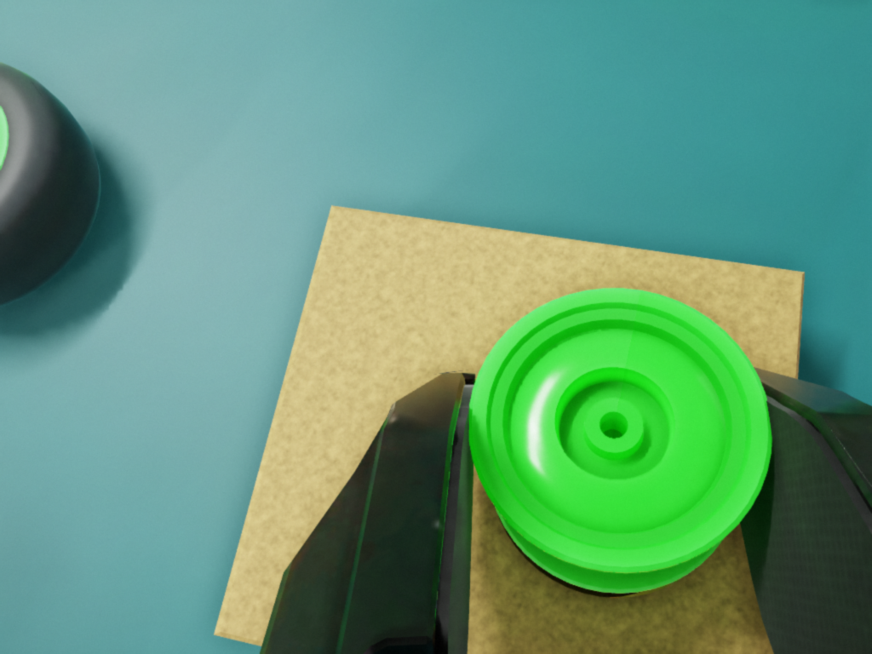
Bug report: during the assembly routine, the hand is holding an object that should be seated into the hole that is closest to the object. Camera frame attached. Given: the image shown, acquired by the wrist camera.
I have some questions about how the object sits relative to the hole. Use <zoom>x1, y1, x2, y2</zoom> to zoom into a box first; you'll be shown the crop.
<zoom>402, 184, 872, 654</zoom>
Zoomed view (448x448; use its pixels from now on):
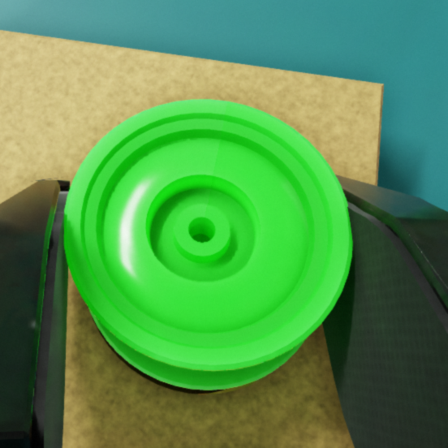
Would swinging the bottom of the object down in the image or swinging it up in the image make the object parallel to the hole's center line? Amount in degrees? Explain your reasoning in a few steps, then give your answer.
Bottom at (198, 267)
20 mm back along its center line: (202, 224)
If it were straight, that would be at (216, 241)
The difference has a component of 17.4 px up in the image
At about 8.26 px/mm, that's 17.4 / 8.26 = 2.1 mm
Its back end leans asin(2.1 / 20) = 6° that way, so its bottom points down in the image
So: 6° up
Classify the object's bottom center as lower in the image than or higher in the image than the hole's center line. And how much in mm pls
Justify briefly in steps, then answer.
Bottom at (198, 267), hole at (196, 275)
Gap along the axis ≈ 7.5 mm
Pushed straight in, it lands at (193, 274)
Its miss has a component of 0.6 px up in the image
Scale that way ≈ 6.54 px/mm
Offset = 0.6 / 6.54 = 0.1 mm
So: 0.1 mm higher
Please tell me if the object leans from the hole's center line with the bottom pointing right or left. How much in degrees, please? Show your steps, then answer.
Bottom at (198, 267)
20 mm back along its center line: (202, 224)
If it were straight, that would be at (216, 241)
The difference has a component of 13.0 px left
At about 8.49 px/mm, that's 13.0 / 8.49 = 1.5 mm
Its back end leans asin(1.5 / 20) = 4° that way, so its bottom points right
So: 4° right
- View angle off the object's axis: 15°
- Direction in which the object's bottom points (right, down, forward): [0.18, 0.42, 0.89]
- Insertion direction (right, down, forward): [0.10, 0.32, 0.94]
